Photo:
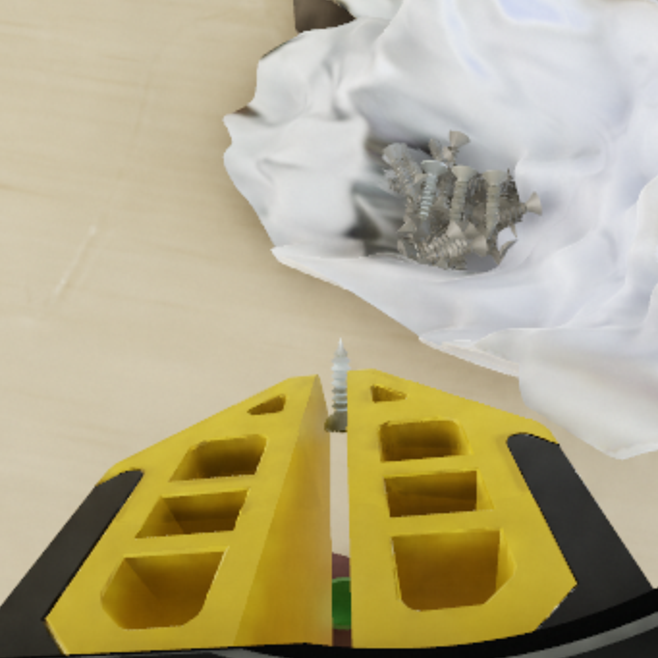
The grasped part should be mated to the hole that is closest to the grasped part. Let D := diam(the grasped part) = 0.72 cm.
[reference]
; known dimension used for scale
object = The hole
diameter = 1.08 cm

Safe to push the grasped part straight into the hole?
No. Swing the grasped part's rear end 3 degrees left and 11 degrees towards the camera, pivoting on its leading end. Shift the grasped part 10.6 mm towards the camera. Then push it straight in.
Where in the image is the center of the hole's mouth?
(344, 602)
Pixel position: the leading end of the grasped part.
(341, 430)
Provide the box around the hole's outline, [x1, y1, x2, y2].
[314, 580, 375, 625]
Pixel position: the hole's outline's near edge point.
(346, 625)
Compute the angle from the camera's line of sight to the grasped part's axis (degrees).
73
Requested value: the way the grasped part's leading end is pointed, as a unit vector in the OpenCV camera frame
[0.01, 0.98, 0.19]
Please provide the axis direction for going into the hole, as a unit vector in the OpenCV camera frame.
[0.05, 0.93, 0.37]
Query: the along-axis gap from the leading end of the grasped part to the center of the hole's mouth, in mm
28.9
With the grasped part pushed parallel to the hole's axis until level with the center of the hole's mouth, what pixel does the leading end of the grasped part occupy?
(348, 561)
